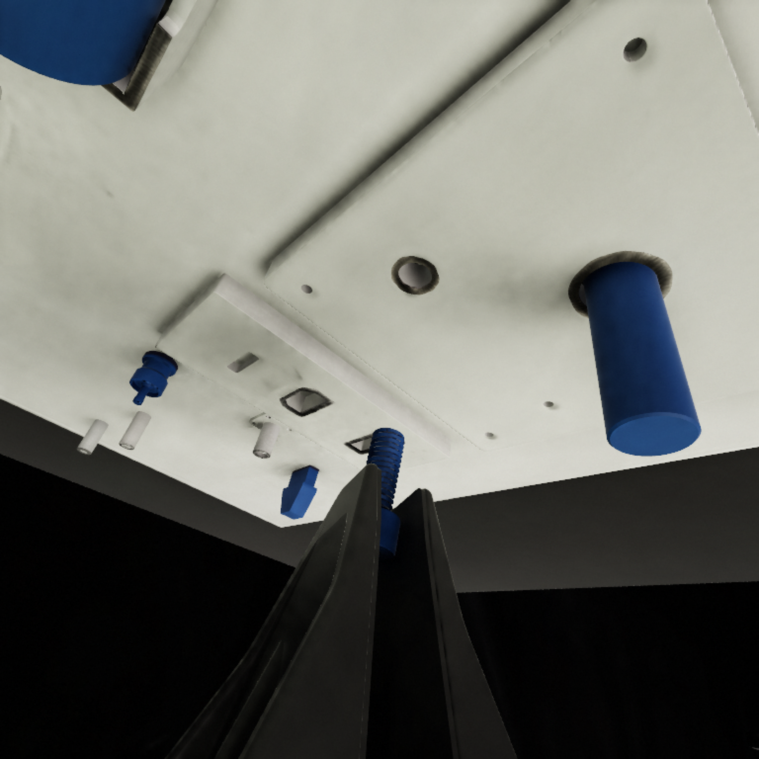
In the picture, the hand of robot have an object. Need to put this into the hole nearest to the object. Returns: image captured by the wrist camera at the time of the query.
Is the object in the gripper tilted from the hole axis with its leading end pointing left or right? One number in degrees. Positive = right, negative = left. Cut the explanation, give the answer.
0

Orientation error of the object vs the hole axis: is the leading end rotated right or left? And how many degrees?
0°

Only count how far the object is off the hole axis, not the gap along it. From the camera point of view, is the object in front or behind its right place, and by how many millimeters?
Behind, 17 mm

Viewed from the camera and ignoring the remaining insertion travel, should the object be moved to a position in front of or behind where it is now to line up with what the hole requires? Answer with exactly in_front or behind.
in_front

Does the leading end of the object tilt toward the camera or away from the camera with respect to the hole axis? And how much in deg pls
away, 1°
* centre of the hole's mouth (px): (414, 276)
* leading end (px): (389, 436)
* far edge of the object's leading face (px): (387, 444)
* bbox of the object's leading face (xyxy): [372, 427, 405, 444]
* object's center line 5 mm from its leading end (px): (385, 454)
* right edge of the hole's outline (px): (431, 279)
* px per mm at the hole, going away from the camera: 2.9
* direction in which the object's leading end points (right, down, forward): [0.19, -0.79, 0.58]
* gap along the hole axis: 39 mm
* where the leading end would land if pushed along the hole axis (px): (413, 321)
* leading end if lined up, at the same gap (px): (387, 397)
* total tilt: 1°
